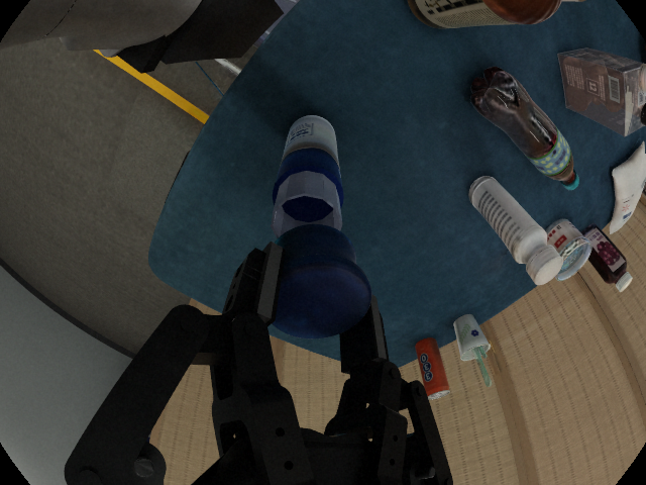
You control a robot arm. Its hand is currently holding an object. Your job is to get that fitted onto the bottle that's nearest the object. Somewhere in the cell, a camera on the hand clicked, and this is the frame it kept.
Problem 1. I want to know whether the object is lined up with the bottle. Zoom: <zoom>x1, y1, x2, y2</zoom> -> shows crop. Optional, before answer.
<zoom>220, 160, 430, 370</zoom>
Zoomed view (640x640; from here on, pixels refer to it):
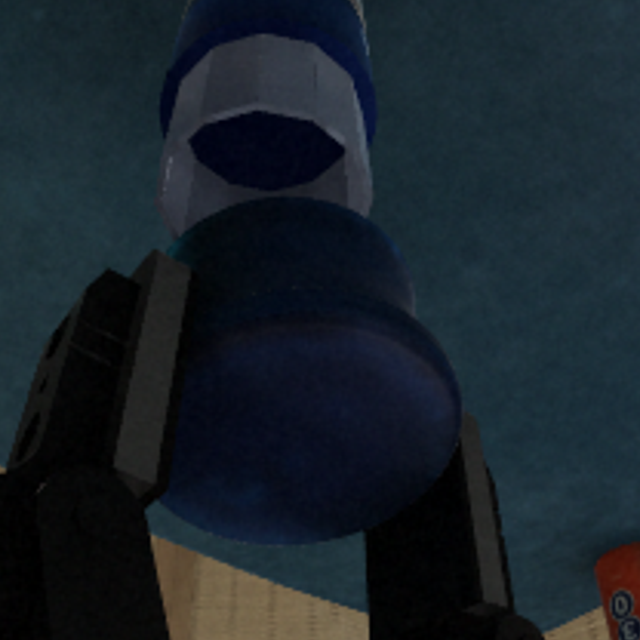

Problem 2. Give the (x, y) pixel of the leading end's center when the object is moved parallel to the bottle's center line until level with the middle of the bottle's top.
(281, 248)

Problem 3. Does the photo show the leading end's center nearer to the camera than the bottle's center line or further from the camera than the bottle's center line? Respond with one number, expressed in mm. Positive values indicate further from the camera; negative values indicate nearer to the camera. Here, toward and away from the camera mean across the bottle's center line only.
11.3

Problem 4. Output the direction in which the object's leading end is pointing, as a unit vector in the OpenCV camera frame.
[-0.12, -0.53, 0.84]

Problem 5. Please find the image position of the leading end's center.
(280, 314)

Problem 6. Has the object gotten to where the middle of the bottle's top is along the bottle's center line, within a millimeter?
No

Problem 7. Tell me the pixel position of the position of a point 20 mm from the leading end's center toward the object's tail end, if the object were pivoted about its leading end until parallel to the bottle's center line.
(279, 404)

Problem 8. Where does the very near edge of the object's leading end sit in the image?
(283, 194)

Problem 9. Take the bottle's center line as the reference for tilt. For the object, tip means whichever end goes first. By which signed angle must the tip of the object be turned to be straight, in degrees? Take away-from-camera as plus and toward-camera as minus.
-8°

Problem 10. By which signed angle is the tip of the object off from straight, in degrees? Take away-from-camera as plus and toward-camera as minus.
+8°

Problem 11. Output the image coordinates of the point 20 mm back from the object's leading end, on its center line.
(291, 392)

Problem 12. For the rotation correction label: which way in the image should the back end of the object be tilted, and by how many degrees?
Left, 5°

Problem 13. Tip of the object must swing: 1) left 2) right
2
